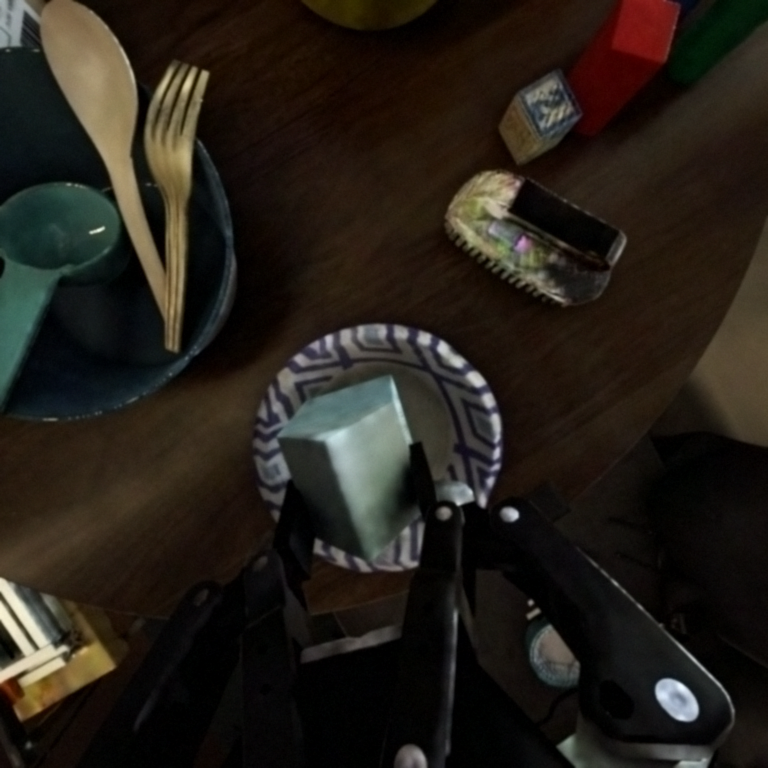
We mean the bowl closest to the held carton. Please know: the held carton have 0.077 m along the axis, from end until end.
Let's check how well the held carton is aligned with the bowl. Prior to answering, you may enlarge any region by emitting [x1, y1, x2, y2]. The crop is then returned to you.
[110, 140, 550, 580]
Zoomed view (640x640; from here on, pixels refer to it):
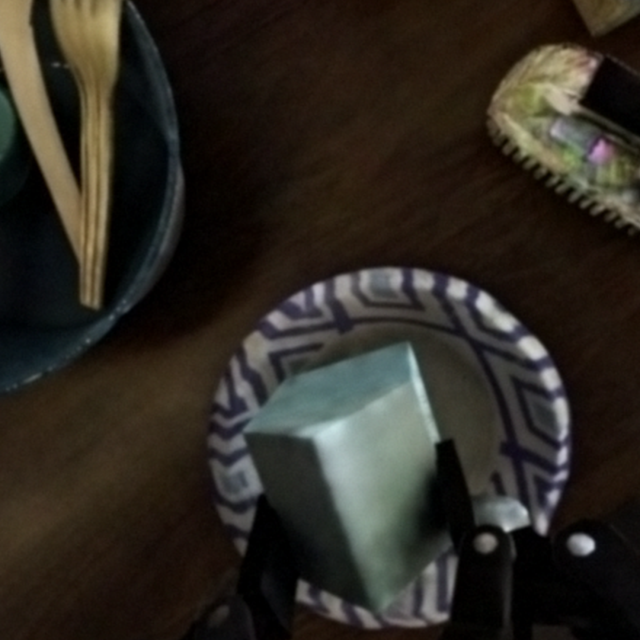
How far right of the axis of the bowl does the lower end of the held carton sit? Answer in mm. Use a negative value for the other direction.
-10
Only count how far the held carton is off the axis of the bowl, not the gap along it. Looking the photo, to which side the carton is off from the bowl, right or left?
Left
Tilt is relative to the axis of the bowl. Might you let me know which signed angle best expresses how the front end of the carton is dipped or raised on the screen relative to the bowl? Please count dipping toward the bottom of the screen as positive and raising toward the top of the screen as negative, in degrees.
-10°
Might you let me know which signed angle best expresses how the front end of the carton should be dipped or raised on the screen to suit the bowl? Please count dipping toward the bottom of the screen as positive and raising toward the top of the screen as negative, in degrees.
+10°
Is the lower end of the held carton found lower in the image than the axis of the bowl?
no
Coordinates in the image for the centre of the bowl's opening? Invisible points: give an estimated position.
[392, 454]
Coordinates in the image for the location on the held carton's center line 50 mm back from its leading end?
[356, 479]
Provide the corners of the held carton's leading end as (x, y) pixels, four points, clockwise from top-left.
[284, 377], [409, 339], [446, 459], [328, 492]
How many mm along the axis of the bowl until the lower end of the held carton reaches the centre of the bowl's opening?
Hard to tell when looking along the axis: roughly 2 to 23 mm. A look from the side would settle it.
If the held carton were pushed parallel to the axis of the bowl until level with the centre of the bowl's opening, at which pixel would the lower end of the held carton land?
[367, 416]
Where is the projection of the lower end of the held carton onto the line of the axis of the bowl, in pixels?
[392, 458]
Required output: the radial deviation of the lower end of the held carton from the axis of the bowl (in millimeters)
19 mm
